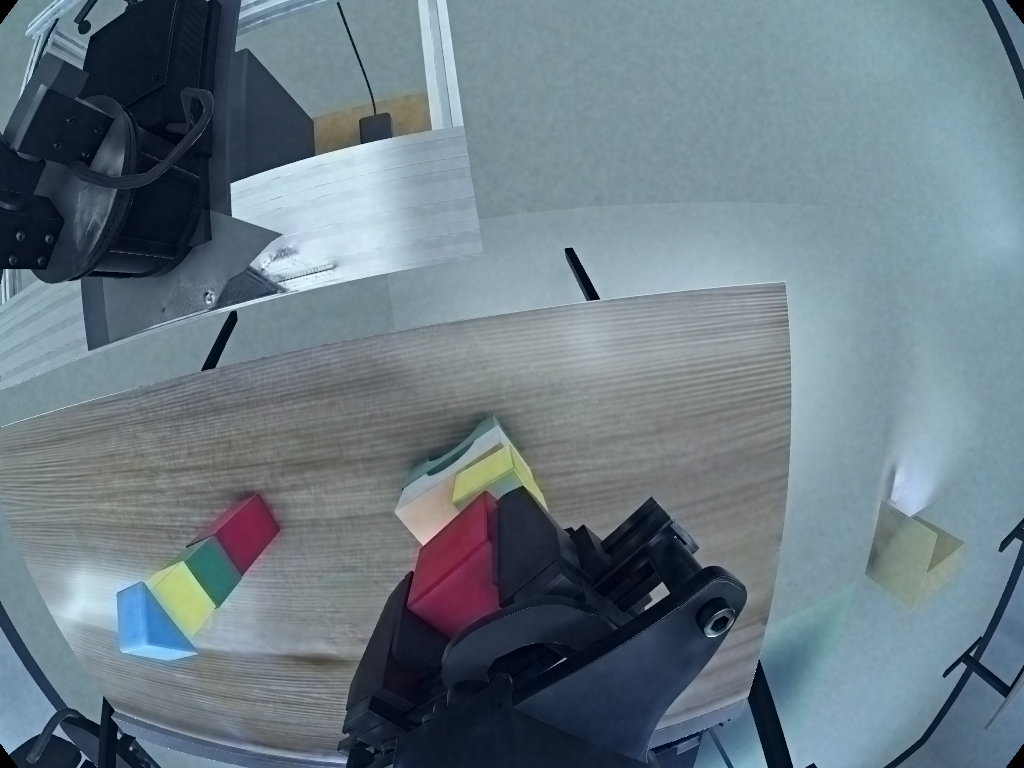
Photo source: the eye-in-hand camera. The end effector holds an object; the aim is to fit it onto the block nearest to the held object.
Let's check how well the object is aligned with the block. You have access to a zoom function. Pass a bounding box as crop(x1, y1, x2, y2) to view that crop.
crop(360, 400, 620, 660)
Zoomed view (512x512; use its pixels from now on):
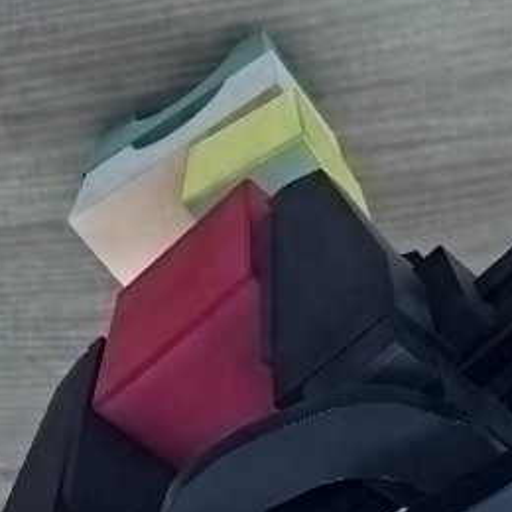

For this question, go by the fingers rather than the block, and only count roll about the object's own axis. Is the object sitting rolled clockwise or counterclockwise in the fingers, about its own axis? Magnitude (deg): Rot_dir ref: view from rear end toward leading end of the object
0°

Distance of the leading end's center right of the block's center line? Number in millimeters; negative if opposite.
-7.2

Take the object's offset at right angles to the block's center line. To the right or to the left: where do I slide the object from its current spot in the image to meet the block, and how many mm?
To the right, 7.2 mm

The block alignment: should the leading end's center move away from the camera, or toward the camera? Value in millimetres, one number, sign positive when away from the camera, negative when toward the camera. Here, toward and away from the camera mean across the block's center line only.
+5.7

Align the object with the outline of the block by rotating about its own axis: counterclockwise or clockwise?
clockwise
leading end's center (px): [244, 290]
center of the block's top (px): [280, 226]
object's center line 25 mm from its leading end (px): [247, 385]
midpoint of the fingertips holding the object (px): [239, 319]
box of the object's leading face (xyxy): [114, 172, 375, 391]
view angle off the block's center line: 27°
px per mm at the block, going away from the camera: 4.4
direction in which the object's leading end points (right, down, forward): [-0.07, -0.17, 0.98]
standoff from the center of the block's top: 33.1 mm
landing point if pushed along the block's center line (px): [242, 203]
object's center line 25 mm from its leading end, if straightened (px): [248, 384]
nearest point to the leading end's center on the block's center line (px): [292, 316]
